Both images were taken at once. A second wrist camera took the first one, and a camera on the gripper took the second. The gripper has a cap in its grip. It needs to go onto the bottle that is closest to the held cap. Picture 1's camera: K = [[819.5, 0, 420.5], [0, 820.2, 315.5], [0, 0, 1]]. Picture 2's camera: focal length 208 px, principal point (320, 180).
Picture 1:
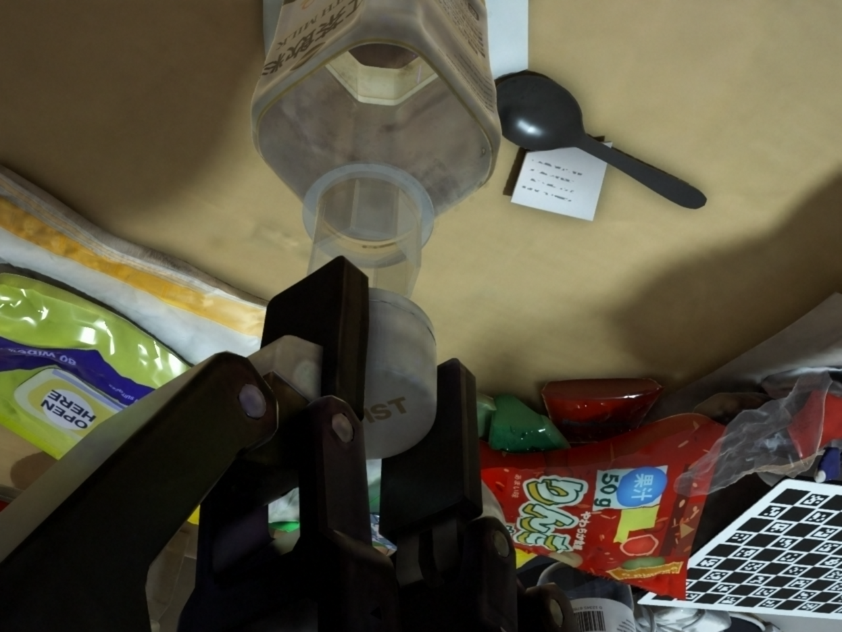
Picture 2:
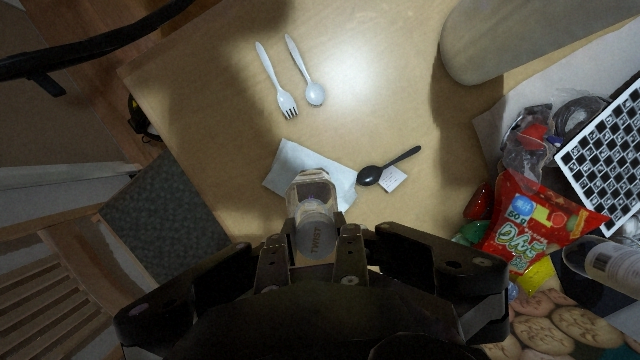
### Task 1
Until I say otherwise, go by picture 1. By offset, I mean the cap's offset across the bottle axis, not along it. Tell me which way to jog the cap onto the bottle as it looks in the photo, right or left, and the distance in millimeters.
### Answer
Left, 1 millimeter
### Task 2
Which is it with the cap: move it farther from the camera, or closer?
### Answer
Move it closer to the camera, 5 mm.
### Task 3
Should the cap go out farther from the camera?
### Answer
No
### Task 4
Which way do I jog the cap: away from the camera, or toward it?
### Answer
toward
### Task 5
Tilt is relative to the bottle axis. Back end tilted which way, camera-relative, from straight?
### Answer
Toward the camera.
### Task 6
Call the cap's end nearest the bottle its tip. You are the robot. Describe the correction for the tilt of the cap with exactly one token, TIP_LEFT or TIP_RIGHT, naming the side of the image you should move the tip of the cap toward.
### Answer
TIP_RIGHT
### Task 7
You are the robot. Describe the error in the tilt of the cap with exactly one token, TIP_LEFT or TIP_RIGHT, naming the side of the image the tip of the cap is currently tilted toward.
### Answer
TIP_LEFT
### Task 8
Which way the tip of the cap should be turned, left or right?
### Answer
It should be turned to the right.
